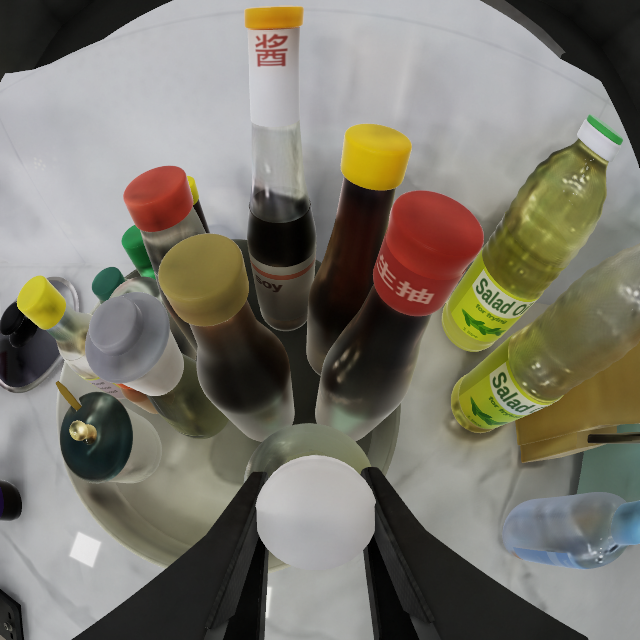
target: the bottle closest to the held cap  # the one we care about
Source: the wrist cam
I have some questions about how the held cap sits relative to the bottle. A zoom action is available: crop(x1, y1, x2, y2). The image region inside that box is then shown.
crop(200, 400, 410, 610)
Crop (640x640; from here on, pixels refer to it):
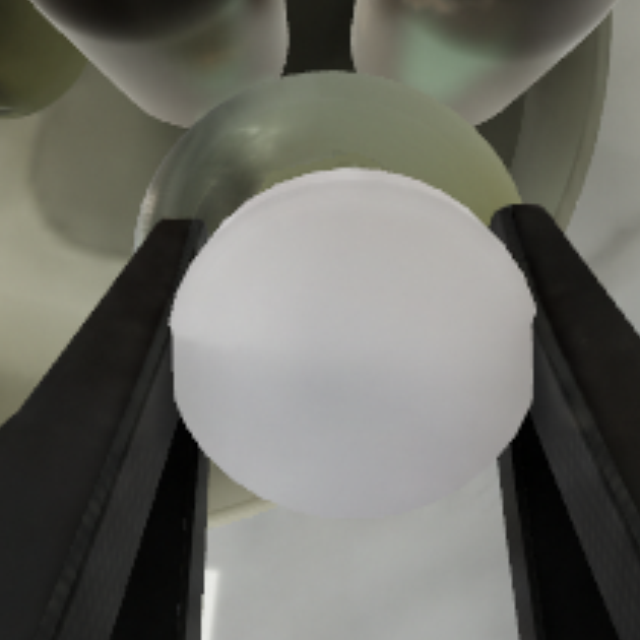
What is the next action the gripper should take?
Tilt the held cap's back end 11 degrees up in the image, pivoting on its leading end. Move the held cap 6 mm up in the image. Then slide it straight on.
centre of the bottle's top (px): [340, 263]
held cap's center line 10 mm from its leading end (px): [355, 357]
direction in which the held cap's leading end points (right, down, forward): [-0.03, 0.32, 0.95]
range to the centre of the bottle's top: 11.0 cm
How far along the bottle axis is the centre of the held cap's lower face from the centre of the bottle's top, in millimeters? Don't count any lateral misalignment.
Unclear when looking along the axis: probably 8 to 20 mm. A look from the side would help.
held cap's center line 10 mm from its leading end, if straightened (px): [357, 335]
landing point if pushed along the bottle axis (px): [346, 317]
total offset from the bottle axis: 6 mm
